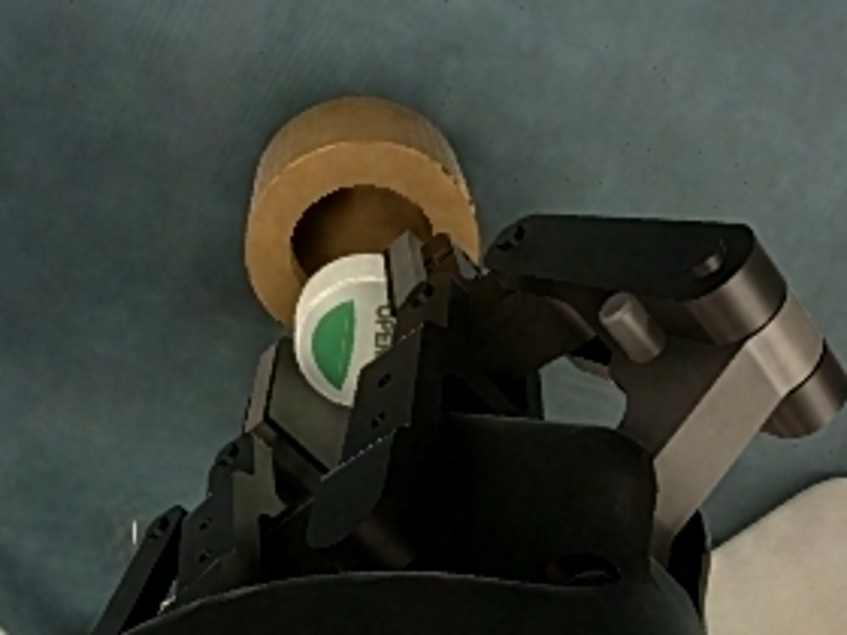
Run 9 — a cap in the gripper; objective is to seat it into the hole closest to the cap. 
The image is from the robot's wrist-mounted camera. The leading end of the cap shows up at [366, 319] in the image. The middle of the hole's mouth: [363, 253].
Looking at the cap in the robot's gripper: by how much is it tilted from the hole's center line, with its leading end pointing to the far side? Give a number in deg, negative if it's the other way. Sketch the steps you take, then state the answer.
If it were straight, the cap would be seen about 31° from end-on
It's seen about 24° from end-on
Its tail end leans 31 - 24 = 7° to the near side, so its leading end points to the far side
Answer: 7
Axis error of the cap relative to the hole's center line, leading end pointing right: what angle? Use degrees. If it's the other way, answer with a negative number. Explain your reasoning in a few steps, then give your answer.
Leading end at [366, 319]
10 mm back along its center line: [367, 338]
If it were straight, that would be at [368, 344]
The difference has a component of 0.2 px left
At about 4.73 px/mm, that's 0.2 / 4.73 = 0.0 mm
Its tail end leans asin(0.0 / 10) = 0° that way
Answer: 0
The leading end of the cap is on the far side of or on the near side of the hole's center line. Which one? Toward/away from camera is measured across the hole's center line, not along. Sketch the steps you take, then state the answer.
Leading end at [366, 319], hole at [363, 253]
Gap along the axis ≈ 4.2 mm
Pushed straight in, it lands at [365, 310]
Its miss has a component of 56.7 px to the far side
Scale that way ≈ 3.96 px/mm
Offset = 56.7 / 3.96 = 14.3 mm
Answer: Far side
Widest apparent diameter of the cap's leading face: 140 px
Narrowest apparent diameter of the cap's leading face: 127 px
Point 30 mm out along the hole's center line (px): [370, 325]
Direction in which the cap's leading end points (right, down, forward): [-0.07, -0.39, 0.92]
